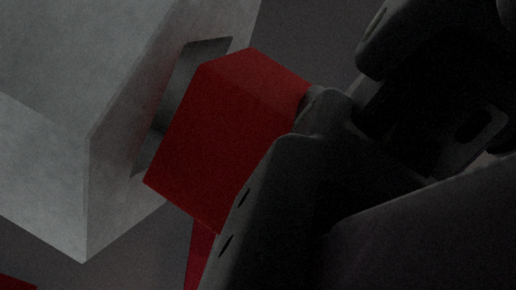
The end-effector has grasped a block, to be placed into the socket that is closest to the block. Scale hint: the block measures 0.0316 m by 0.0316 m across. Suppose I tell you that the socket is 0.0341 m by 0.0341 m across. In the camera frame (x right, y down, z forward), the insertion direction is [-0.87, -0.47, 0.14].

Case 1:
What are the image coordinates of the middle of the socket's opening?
(184, 102)
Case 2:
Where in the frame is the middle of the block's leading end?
(199, 110)
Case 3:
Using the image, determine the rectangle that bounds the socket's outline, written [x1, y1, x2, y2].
[127, 35, 234, 179]
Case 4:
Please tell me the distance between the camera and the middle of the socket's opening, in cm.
14.8 cm
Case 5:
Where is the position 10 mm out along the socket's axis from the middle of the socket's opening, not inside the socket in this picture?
(220, 121)
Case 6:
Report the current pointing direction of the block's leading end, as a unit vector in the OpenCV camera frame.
[-0.83, -0.54, 0.15]
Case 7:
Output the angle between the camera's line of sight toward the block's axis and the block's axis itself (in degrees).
75.2°
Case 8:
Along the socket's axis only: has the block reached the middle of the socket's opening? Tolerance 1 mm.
no
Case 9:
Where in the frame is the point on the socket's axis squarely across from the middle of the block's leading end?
(203, 112)
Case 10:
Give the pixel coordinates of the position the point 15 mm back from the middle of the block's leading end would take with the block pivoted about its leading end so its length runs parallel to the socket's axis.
(254, 140)
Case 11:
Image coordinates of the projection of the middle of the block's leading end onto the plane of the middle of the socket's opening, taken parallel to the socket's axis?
(180, 100)
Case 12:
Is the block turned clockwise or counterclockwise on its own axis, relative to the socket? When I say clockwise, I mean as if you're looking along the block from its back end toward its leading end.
counterclockwise
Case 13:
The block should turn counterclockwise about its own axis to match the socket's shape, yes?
no
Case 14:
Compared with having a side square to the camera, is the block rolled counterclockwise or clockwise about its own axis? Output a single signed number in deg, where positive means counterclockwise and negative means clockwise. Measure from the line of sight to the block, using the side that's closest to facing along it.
24.1
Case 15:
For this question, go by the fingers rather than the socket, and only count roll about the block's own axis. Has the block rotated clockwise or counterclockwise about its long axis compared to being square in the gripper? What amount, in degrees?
counterclockwise, 9.3°
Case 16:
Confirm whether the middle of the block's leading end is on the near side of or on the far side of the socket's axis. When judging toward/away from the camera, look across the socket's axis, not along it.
near side
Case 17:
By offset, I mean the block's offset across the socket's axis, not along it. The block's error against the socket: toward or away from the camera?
Toward
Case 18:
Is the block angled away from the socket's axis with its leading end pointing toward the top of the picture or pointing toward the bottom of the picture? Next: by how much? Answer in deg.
up, 4.7°
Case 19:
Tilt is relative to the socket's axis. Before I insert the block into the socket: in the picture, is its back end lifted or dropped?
Dropped
